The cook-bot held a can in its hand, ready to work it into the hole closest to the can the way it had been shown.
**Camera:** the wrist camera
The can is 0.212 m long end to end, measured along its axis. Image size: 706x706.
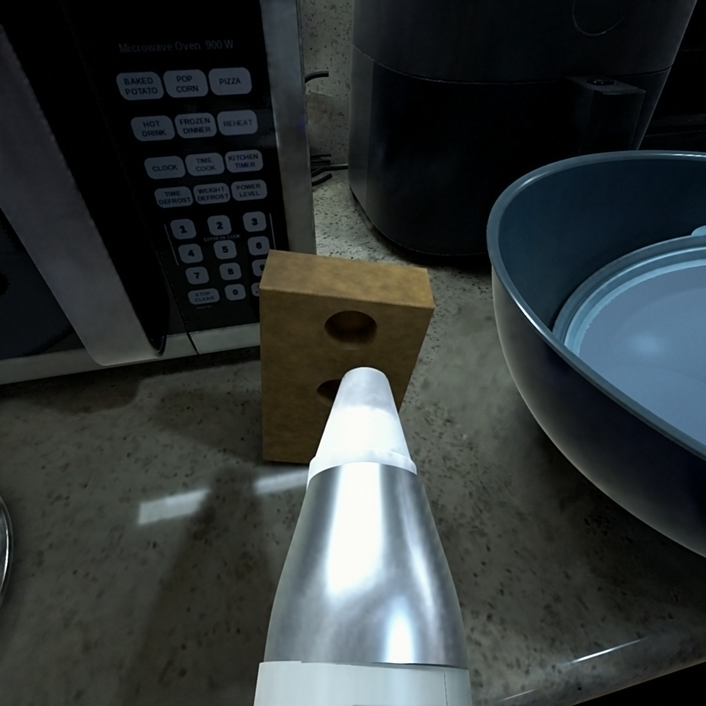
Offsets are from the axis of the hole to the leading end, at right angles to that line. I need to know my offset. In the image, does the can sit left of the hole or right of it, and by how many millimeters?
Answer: Right of it, 5.8 mm
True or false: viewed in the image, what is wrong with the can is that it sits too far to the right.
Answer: True
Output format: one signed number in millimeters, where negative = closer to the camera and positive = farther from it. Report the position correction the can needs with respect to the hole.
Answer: -3.6
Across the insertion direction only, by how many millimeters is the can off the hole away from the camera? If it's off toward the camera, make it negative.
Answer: +3.6 mm
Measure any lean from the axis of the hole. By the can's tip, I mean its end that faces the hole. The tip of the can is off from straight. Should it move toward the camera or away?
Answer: away
